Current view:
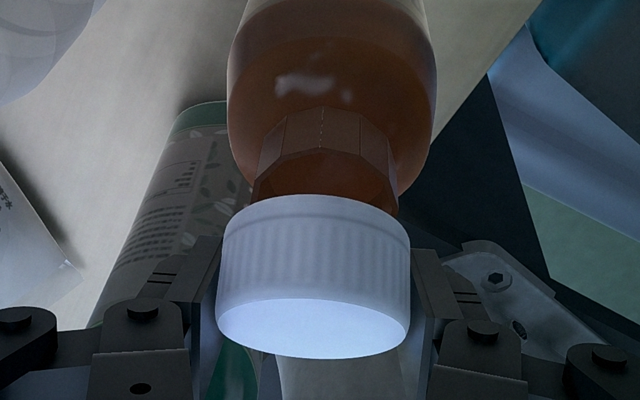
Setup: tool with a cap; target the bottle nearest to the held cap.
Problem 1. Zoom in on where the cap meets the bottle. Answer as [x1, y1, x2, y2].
[160, 50, 480, 370]
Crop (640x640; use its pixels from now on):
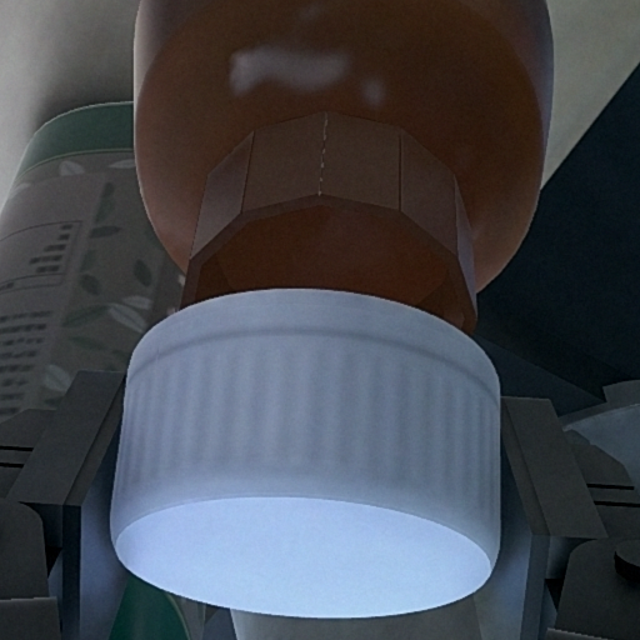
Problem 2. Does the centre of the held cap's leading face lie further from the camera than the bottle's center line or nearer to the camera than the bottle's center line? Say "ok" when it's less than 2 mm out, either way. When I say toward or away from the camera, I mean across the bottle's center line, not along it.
ok
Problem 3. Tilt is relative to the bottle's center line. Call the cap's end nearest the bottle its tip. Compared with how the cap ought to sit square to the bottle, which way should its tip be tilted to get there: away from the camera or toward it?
Away from the camera
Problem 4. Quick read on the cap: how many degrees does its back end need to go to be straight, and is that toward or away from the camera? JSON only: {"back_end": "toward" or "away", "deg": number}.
{"back_end": "toward", "deg": 24.3}
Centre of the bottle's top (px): x=326, y=320
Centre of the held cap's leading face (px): x=314, y=373
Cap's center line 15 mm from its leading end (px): x=306, y=508
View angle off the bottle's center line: 37.9 deg
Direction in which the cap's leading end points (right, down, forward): [0.05, -0.88, 0.48]
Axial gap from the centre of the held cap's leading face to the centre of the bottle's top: 9 mm
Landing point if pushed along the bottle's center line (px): x=319, y=318
